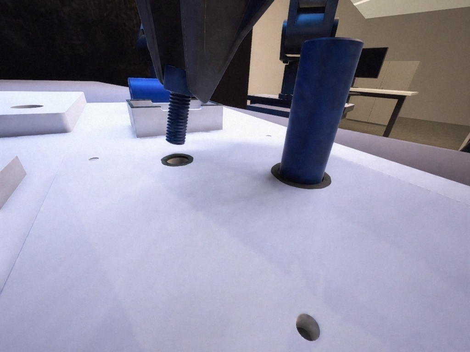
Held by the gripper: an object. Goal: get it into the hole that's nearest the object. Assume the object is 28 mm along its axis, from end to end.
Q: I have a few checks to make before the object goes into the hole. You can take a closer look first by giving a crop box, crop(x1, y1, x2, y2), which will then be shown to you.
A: crop(90, 30, 230, 170)
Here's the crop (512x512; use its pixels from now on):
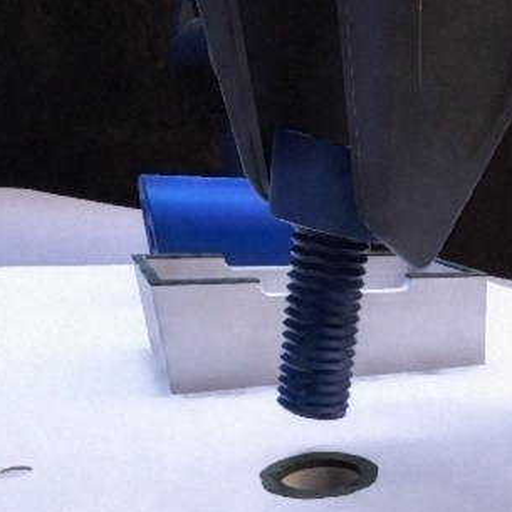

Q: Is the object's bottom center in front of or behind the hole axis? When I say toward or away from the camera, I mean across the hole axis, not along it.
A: Behind

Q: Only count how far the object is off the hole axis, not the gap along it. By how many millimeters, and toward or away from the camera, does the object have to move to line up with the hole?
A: 6.7 mm toward the camera.

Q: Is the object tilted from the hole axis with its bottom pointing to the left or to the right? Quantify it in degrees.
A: Left, 11 deg

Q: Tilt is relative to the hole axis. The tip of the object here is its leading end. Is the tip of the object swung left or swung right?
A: It's swung left.

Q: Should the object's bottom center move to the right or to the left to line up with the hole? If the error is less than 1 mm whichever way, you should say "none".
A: none

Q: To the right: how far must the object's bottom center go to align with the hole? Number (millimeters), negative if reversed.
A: 0.1

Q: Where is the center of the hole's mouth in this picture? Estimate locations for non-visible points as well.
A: [320, 473]

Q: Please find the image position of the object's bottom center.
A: [312, 408]

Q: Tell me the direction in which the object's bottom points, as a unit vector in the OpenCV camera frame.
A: [-0.24, 0.87, 0.43]

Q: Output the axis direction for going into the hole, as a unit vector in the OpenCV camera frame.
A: [-0.05, 0.88, 0.47]

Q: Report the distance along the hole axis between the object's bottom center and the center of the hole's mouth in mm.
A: 5.5 mm

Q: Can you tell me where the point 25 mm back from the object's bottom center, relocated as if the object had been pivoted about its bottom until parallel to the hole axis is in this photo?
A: [288, 169]

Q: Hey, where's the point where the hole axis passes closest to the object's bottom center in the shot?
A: [315, 427]

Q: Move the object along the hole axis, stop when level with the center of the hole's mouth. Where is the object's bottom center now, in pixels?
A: [317, 452]
